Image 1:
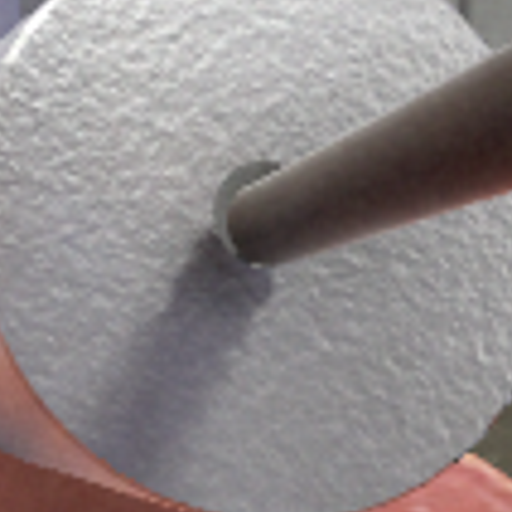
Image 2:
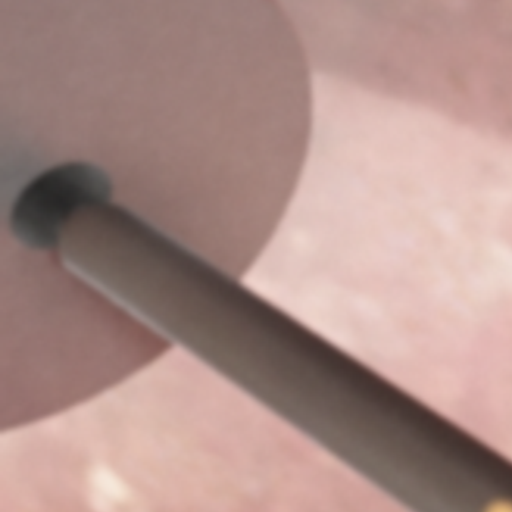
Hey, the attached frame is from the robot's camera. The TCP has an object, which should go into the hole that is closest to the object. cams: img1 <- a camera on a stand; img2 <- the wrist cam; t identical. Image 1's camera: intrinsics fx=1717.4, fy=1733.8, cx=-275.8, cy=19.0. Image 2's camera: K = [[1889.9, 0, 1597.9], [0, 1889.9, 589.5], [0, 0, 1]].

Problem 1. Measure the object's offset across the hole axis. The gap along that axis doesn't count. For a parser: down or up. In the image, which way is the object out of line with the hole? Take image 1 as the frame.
down
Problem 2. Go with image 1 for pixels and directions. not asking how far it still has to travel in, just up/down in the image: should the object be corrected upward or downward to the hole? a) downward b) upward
b
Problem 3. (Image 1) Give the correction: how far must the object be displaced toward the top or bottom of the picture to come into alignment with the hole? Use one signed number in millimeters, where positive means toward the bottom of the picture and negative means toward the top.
-1.1 mm
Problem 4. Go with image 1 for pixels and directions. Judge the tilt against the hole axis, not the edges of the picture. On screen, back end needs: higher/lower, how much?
Lower, 5.5°
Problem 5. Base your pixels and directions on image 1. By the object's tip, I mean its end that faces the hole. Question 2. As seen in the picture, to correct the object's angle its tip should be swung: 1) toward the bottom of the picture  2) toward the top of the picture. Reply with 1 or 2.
2
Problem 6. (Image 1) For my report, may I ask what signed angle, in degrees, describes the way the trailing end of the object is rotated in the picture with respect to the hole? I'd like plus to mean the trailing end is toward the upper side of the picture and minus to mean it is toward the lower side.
+5.5°
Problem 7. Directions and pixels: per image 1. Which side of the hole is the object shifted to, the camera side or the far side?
The camera side, 1.4 mm.
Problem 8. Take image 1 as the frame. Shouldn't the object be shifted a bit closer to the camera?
No
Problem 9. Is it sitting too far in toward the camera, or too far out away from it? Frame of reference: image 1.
Too far in toward the camera
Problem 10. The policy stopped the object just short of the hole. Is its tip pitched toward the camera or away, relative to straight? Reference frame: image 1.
Its tip is pitched toward the camera.
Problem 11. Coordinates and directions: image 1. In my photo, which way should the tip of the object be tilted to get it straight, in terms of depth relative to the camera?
Away from the camera
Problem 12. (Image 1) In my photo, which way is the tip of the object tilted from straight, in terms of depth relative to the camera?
Toward the camera
